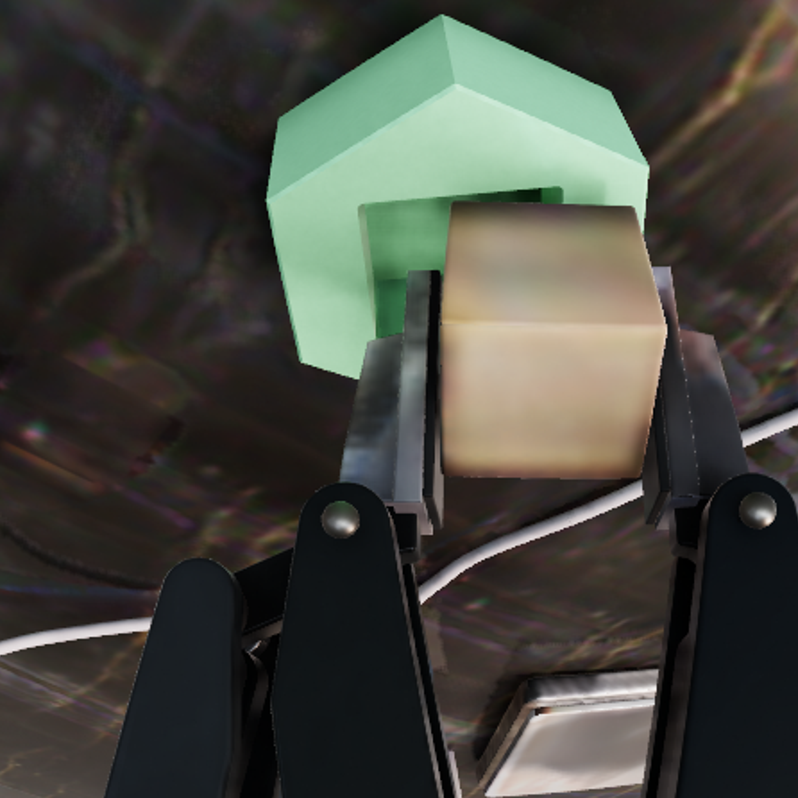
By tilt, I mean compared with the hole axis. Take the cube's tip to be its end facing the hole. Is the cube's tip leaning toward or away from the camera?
It's leaning away from the camera.
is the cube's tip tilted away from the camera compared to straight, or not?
yes
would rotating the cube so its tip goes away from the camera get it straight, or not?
no
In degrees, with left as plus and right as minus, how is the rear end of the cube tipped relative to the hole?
+6°
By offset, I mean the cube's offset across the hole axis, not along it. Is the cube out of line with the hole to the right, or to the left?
right
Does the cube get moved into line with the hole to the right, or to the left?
left
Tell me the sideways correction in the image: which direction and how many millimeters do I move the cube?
Left, 12.4 mm
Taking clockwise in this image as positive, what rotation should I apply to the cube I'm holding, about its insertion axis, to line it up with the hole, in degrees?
-3°
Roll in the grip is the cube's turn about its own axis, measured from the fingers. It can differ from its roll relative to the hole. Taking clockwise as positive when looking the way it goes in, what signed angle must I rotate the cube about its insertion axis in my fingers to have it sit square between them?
-3°
